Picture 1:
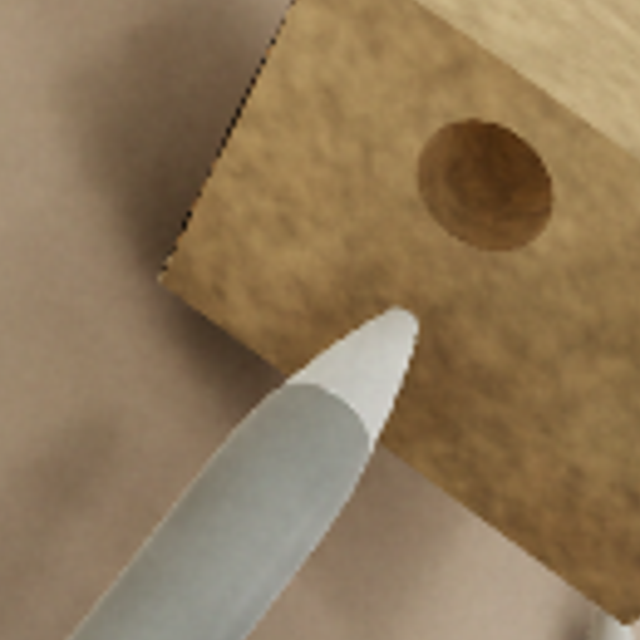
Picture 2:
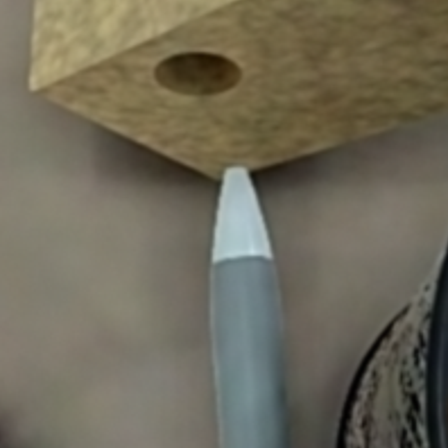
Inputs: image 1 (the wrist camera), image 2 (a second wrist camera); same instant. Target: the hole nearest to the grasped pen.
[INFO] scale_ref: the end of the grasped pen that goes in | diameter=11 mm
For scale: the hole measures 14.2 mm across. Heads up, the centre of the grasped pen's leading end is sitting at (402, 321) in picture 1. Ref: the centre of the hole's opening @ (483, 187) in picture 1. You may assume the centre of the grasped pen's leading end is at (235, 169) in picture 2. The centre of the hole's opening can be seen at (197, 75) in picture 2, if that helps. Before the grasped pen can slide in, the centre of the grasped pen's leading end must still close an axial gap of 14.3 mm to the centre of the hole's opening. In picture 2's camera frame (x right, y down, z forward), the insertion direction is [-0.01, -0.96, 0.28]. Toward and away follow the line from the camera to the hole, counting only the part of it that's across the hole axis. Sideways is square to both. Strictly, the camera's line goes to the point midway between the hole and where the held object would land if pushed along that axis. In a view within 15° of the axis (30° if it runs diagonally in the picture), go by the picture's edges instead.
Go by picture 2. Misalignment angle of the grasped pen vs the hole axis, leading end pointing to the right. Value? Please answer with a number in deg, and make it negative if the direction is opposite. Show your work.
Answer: Leading end at (235, 169)
30 mm back along its center line: (248, 355)
If it were straight, that would be at (238, 353)
The difference has a component of 10.2 px to the right
At about 6.57 px/mm, that's 10.2 / 6.57 = 1.6 mm
Its tail end leans asin(1.6 / 30) = 3° that way, so its leading end points to the left
Answer: -3
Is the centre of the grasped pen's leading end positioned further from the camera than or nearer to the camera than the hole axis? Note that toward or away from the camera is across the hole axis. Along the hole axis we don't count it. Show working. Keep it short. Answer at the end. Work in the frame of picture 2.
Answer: Picture 2: leading end at (235, 169), hole at (197, 75)
Picture 1: leading end at (402, 321), hole at (483, 187)
Let g be the gap along the axis, d the offset away from picture 2's camera, and s the offset to the right in picture 2
s ≈ 6.0 mm
In picture 2 it looks 14.8 mm out along the axis: 0.87 g + 0.49 d - 0.01 s = 14.8
In picture 1 it looks 2.3 mm across the axis (right is positive): -0.55 d + 0.84 s = 2.3
Solving: g = 14.3 mm, d = 5.0 mm
Answer: Further
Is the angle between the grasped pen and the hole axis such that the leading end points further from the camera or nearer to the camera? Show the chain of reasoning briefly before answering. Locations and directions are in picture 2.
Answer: If it were straight, the grasped pen would be seen about 67° from end-on
It's seen about 71° from end-on
Its tail end leans 71 - 67 = 4° further from the camera, so its leading end points nearer to the camera
Answer: Nearer
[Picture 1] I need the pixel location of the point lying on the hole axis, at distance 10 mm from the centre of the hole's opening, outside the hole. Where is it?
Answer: (443, 234)
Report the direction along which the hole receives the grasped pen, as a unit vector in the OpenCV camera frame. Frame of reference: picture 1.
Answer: [0.43, -0.63, 0.65]
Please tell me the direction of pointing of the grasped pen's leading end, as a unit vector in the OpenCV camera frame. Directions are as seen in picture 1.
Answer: [0.46, -0.67, 0.59]
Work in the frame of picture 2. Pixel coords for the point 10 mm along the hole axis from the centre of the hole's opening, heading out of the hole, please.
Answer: (197, 132)
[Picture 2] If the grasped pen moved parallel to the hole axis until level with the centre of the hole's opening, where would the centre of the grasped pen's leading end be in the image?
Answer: (234, 89)
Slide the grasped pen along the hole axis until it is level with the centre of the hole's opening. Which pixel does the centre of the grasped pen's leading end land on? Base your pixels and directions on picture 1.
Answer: (462, 248)
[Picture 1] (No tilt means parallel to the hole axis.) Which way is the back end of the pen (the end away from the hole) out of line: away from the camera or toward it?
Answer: Away from the camera
